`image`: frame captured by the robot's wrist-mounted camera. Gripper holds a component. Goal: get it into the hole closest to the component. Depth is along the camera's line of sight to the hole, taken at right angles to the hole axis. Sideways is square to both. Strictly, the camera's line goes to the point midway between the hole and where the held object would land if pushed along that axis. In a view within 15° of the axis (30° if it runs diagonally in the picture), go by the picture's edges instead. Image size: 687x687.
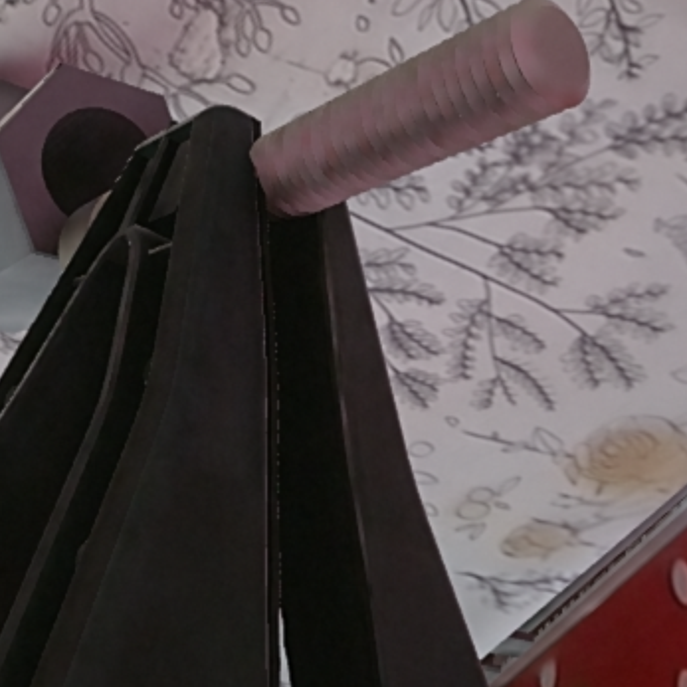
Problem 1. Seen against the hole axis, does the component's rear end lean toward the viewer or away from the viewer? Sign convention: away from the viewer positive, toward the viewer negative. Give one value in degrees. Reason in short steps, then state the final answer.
If it were straight, the component would be seen about 27° from end-on
It's seen about 33° from end-on
Its rear end leans 33 - 27 = 6° away from the viewer, so its leading end points toward the viewer
Answer: 6
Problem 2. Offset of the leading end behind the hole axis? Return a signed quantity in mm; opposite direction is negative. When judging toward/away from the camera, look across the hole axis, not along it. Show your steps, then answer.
Leading end at (107, 258), hole at (102, 169)
Gap along the axis ≈ 1.1 mm
Pushed straight in, it lands at (103, 260)
Its miss has a component of 46.1 px toward the viewer
Scale that way ≈ 7.56 px/mm
Offset = 46.1 / 7.56 = 6.1 mm
Answer: -6.1
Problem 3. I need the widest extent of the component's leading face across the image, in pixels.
114 px
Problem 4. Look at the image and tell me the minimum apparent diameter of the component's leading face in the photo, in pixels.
96 px
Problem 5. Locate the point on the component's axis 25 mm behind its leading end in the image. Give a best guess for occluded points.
(234, 198)
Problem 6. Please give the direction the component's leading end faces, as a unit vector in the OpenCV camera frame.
[-0.54, 0.24, 0.81]
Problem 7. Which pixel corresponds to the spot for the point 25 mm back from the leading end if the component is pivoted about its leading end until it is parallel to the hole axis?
(214, 204)
